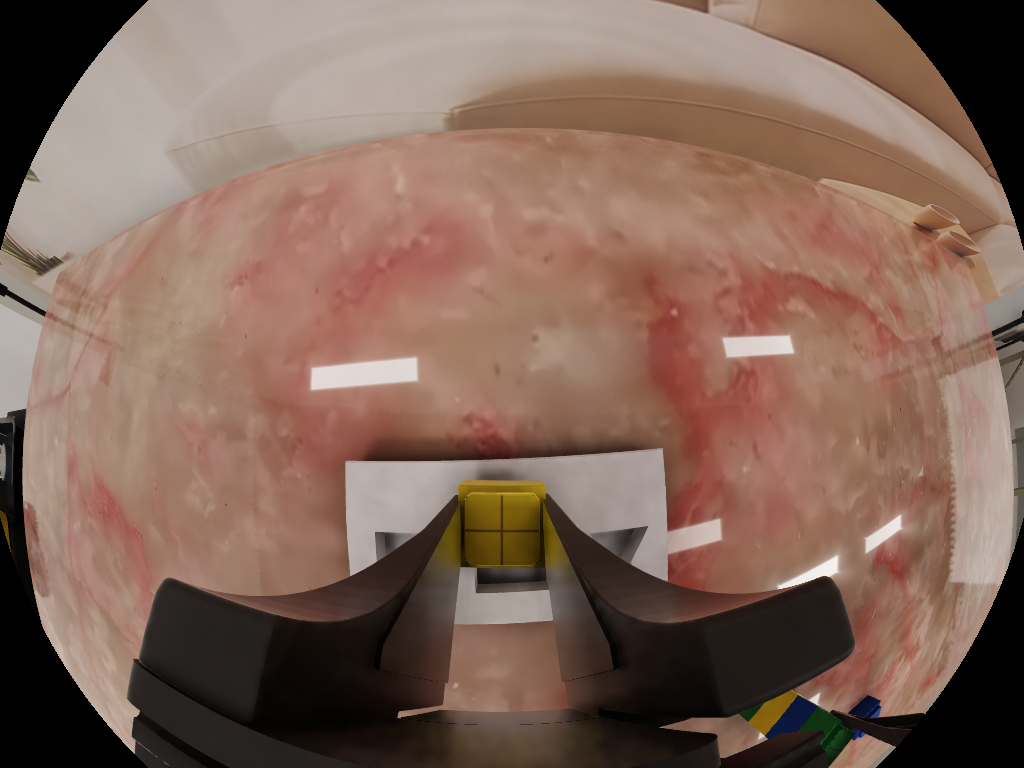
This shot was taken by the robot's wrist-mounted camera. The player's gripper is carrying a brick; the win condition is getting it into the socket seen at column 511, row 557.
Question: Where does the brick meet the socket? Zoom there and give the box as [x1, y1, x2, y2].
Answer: [360, 380, 610, 630]
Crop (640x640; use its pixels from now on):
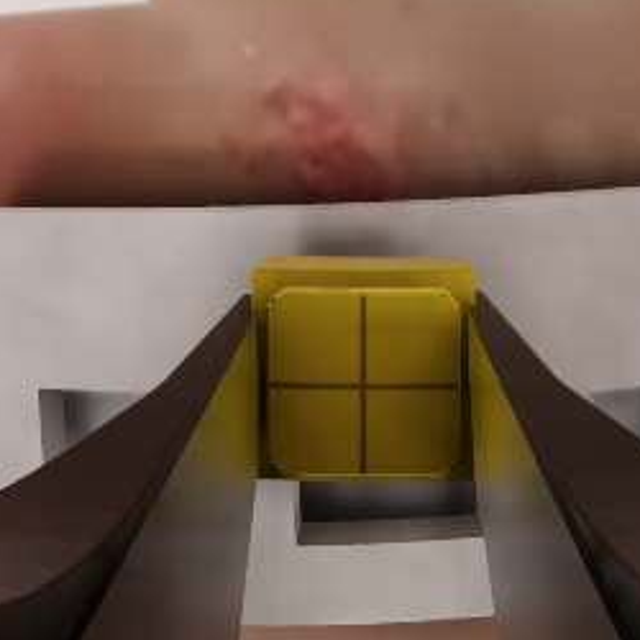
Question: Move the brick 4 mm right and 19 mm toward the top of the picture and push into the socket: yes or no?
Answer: No. That move goes the wrong way. Swing the brick's tail end 4° toward the top of the picture, pivoting on its leading end. Roll it 3° counterclockwise, as seen from its tail end. Shift the brick 4 mm right and 19 mm toward the bottom of the picture. Then push it straight in.
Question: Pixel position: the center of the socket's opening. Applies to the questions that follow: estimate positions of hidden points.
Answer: [387, 454]
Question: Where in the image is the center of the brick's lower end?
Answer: [364, 353]
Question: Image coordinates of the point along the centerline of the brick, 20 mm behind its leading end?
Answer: [363, 380]
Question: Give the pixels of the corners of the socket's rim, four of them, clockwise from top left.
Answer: [286, 364], [480, 355], [487, 536], [296, 546]
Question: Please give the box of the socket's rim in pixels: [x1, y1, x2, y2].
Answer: [286, 355, 487, 546]
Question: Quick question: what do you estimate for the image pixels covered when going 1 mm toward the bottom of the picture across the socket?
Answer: 5.5
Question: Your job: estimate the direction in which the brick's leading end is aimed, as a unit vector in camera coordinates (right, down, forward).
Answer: [-0.02, 0.17, 0.99]
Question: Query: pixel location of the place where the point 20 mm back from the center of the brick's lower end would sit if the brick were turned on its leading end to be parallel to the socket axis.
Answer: [365, 370]
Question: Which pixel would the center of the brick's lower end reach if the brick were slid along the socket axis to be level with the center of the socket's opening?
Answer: [364, 347]
